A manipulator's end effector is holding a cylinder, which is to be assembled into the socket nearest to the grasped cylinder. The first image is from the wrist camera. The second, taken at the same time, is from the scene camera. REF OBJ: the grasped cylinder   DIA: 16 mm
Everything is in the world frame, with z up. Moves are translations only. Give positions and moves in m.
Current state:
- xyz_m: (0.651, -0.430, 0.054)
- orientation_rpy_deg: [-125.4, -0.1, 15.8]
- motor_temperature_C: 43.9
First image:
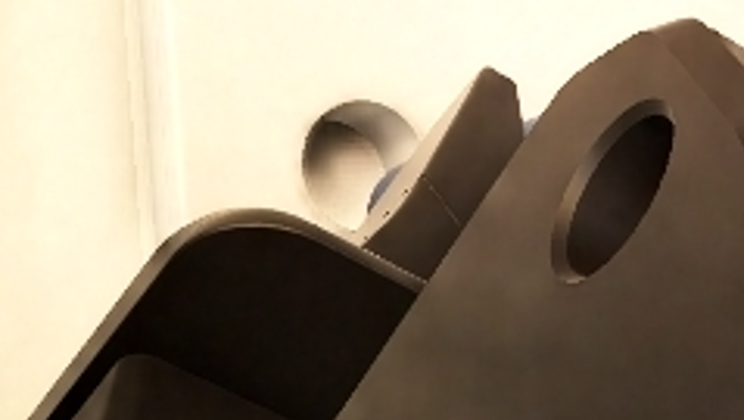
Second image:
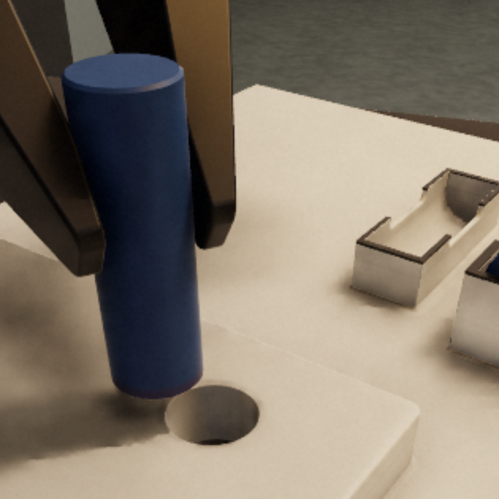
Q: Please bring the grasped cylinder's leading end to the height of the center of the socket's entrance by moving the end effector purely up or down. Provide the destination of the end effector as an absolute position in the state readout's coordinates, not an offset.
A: (0.651, -0.430, 0.046)
